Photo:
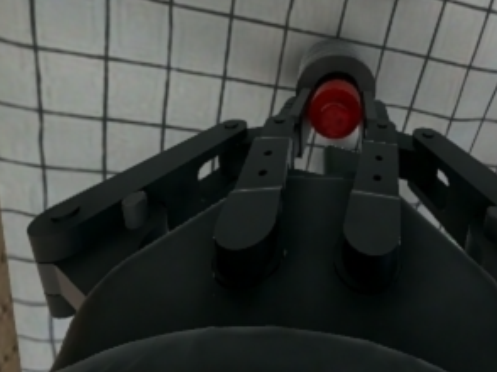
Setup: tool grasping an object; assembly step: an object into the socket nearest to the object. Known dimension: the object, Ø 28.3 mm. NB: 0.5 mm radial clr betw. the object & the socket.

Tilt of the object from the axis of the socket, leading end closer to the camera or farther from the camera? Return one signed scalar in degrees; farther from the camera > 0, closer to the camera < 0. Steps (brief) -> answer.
Leading end at [337, 102]
30 mm back along its center line: [333, 120]
If it were straight, that would be at [341, 130]
The difference has a component of 10.5 px closer to the camera
At about 1.78 px/mm, that's 10.5 / 1.78 = 5.9 mm
Its rear end leans asin(5.9 / 30) = 11° that way, so its leading end points farther from the camera
Final answer: 11
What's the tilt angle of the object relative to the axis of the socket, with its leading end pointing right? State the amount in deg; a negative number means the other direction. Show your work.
Leading end at [337, 102]
30 mm back along its center line: [333, 120]
If it were straight, that would be at [341, 130]
The difference has a component of 6.5 px left
At about 2.04 px/mm, that's 6.5 / 2.04 = 3.2 mm
Its rear end leans asin(3.2 / 30) = 6° that way, so its leading end points right
Final answer: 6
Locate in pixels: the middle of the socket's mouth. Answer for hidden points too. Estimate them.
[336, 93]
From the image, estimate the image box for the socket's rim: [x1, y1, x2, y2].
[313, 71, 359, 113]
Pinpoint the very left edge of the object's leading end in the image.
[314, 106]
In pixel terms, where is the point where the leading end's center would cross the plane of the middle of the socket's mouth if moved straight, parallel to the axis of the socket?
[336, 97]
